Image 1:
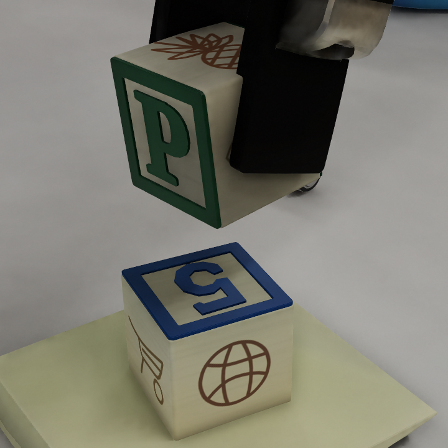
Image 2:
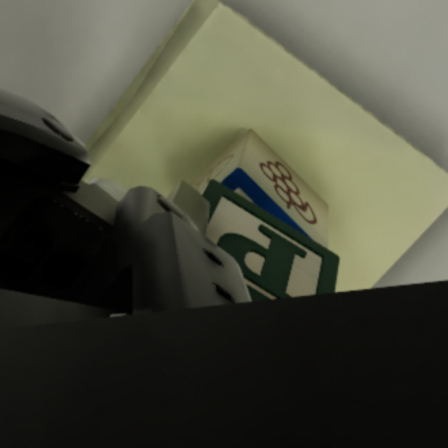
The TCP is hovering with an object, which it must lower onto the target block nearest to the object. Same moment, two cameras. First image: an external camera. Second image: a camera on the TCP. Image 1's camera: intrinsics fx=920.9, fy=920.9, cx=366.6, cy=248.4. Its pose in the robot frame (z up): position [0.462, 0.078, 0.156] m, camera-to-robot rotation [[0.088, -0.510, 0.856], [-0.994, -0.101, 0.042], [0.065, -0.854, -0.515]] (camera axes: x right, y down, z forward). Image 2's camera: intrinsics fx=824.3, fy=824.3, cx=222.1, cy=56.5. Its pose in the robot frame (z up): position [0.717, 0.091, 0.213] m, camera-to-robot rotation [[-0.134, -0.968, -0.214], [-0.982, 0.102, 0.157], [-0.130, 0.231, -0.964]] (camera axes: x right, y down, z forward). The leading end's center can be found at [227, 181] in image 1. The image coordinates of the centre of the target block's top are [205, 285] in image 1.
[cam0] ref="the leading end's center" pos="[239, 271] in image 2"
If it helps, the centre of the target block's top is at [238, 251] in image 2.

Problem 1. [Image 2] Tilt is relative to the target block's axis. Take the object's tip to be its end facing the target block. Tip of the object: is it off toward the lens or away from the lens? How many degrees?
Toward the lens, 3°
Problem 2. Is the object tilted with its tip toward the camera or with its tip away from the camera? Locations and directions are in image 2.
It's tilted 3° with its tip toward the camera.
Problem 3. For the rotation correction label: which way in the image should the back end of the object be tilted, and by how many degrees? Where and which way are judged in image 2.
Right, 4°
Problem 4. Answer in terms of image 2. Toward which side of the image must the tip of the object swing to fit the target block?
Left
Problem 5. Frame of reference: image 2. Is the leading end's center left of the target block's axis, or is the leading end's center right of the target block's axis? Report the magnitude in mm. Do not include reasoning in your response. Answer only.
right, 1 mm
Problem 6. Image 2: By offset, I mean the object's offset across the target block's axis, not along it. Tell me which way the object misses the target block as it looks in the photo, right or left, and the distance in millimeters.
Right, 1 millimeter
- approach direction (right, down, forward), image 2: [0.13, -0.23, 0.96]
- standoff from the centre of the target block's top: 23 mm
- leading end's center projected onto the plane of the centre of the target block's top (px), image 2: [250, 222]
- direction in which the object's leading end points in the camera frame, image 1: [0.02, 0.84, 0.54]
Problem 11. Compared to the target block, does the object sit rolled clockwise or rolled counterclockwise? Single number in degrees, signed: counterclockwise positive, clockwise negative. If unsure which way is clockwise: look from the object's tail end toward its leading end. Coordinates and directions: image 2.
15
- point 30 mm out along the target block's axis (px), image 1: [202, 165]
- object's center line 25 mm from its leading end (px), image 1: [215, 73]
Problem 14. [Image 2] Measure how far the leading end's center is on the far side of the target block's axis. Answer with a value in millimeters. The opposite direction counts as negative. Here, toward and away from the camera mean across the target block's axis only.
-8
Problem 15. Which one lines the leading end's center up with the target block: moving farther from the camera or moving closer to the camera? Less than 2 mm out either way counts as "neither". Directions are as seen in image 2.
farther
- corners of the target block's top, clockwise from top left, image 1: [118, 270], [236, 240], [295, 301], [168, 339]
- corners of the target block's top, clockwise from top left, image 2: [149, 247], [237, 166], [329, 256], [238, 332]
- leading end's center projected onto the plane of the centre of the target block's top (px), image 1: [229, 270]
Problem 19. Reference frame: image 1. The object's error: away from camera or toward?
Away from the camera.
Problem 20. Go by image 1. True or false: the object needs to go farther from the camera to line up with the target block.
False
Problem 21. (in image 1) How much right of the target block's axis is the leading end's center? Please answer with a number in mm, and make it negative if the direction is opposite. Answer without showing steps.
5
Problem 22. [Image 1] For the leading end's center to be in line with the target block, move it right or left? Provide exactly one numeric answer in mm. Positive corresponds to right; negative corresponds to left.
-5
